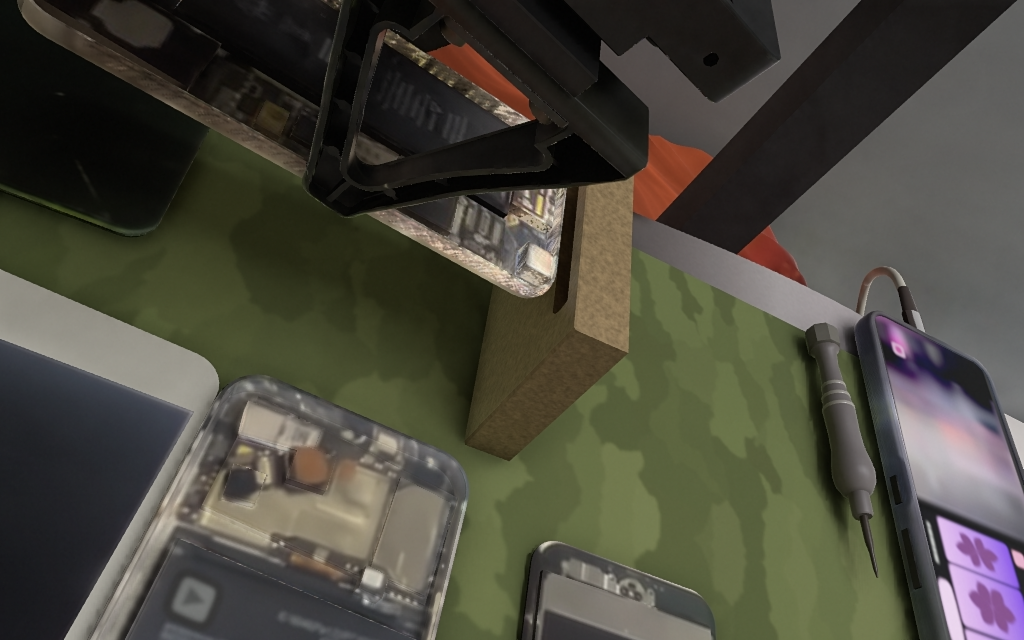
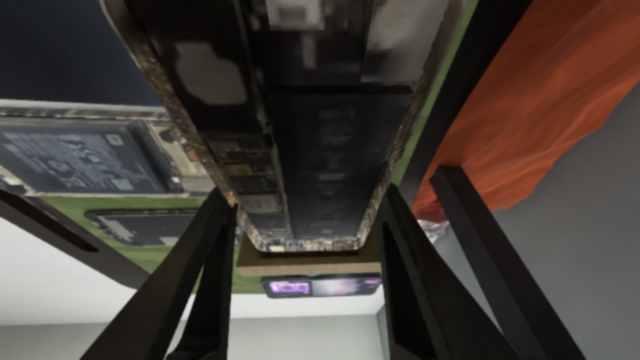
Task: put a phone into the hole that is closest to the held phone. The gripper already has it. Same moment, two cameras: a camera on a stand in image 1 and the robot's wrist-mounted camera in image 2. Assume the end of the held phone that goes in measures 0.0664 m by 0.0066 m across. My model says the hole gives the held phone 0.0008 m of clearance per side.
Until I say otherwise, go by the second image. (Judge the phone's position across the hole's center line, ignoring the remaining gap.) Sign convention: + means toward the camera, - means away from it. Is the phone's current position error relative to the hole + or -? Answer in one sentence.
The error is -.
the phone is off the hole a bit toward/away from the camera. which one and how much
away, 2 mm
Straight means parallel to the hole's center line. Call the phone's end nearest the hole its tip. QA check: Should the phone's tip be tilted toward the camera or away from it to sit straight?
The tip should be tilted 7° toward the camera.
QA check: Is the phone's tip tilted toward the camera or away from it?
The tip is tilted 7° away from the camera.
